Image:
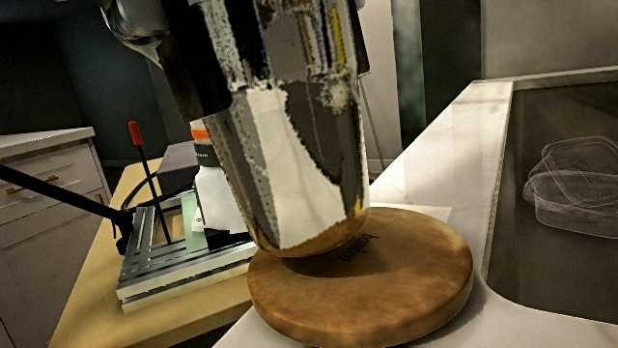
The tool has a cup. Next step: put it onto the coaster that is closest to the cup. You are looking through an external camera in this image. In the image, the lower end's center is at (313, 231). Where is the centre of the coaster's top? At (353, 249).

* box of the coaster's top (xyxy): [246, 205, 472, 329]
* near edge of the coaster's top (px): (373, 328)
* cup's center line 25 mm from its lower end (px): (300, 182)
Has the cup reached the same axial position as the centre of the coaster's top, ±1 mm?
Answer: no
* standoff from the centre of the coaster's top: 8.3 mm
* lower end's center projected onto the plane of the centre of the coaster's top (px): (316, 247)
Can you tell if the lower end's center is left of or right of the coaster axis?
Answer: left
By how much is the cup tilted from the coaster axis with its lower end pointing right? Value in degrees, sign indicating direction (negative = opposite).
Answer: +5.1
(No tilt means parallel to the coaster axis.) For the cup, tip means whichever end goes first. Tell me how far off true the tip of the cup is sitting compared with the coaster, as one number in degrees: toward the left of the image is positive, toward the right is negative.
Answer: -5.1°
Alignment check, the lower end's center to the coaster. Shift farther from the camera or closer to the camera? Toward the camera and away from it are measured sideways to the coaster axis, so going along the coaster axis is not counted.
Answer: closer
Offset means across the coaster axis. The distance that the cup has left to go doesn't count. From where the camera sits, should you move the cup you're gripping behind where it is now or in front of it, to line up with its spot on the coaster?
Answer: In front
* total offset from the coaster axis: 17.9 mm
